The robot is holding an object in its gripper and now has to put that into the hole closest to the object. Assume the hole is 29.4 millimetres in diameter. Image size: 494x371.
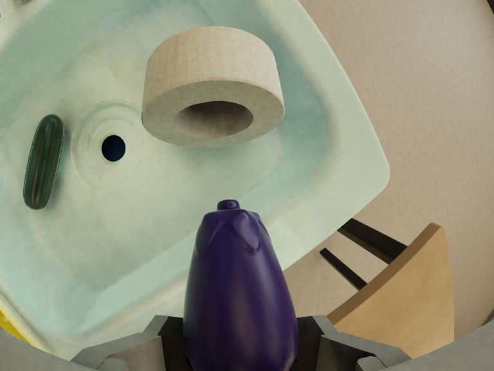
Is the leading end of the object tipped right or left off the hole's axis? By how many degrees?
0 deg
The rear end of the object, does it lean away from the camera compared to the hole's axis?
No
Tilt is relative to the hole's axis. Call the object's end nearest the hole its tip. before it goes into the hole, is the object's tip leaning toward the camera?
no
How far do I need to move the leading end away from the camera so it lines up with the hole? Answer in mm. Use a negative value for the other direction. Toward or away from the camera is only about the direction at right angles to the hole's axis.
3.0
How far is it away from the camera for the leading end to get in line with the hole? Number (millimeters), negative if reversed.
3.0
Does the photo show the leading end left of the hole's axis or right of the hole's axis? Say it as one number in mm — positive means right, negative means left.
2.8
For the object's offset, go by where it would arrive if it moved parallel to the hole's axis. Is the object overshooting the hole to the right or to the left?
right
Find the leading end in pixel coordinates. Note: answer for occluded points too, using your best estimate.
(227, 200)
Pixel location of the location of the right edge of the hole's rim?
(253, 119)
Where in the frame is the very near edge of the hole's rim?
(211, 101)
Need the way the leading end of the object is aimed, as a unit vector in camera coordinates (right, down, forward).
[-0.10, -0.96, 0.26]
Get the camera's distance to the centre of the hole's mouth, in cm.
9.1 cm
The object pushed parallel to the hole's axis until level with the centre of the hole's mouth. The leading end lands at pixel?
(221, 117)
